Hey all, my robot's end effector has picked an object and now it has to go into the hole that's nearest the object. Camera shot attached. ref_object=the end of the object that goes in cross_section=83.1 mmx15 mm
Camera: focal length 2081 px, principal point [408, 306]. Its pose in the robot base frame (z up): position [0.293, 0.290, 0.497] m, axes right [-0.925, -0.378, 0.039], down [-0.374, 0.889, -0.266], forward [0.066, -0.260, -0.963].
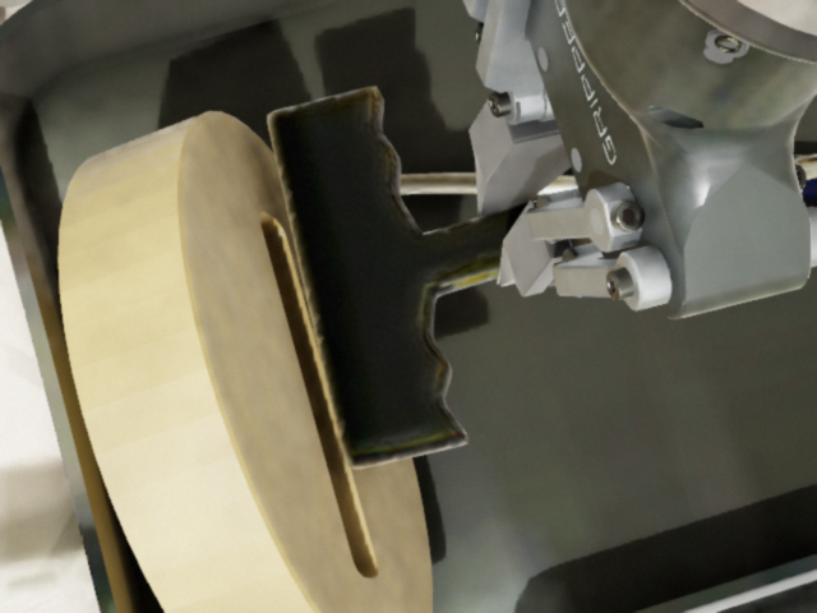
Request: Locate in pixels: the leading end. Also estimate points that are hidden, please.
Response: [307, 290]

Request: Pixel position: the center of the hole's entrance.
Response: [318, 392]

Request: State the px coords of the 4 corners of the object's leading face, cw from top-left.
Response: [261, 110], [273, 126], [353, 472], [343, 465]

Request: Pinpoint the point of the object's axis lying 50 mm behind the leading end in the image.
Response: [524, 232]

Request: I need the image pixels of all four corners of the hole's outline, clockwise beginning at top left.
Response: [255, 206], [282, 222], [381, 580], [357, 576]

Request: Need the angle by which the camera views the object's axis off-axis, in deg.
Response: 82°

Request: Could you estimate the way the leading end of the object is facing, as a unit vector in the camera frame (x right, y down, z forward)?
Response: [-0.96, 0.26, 0.10]

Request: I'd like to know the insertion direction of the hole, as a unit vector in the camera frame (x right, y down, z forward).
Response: [-0.92, 0.33, 0.22]

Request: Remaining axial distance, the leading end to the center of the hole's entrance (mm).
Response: 3.8 mm

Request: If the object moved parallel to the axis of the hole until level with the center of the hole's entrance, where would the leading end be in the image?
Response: [291, 296]

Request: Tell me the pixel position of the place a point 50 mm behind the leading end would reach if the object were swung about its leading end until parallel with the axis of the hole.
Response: [515, 214]

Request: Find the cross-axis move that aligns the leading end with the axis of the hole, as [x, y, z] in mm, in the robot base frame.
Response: [-14.1, 18.0, 0.0]

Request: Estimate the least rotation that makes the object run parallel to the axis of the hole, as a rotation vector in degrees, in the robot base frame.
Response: [-4, 7, 3]

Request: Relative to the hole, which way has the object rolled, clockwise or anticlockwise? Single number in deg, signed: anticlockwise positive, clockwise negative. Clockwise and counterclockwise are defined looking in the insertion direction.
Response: 1

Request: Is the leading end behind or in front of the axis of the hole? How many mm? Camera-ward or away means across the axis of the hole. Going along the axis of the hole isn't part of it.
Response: behind, 5.7 mm

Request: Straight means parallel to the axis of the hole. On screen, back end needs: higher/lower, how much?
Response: Higher, 5°

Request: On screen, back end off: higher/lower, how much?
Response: Lower, 5°

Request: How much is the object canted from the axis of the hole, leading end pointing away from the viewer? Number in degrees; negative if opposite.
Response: -7

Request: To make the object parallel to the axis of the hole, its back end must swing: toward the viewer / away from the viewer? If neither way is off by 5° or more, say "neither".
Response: toward

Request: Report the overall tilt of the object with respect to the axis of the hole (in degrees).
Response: 9°
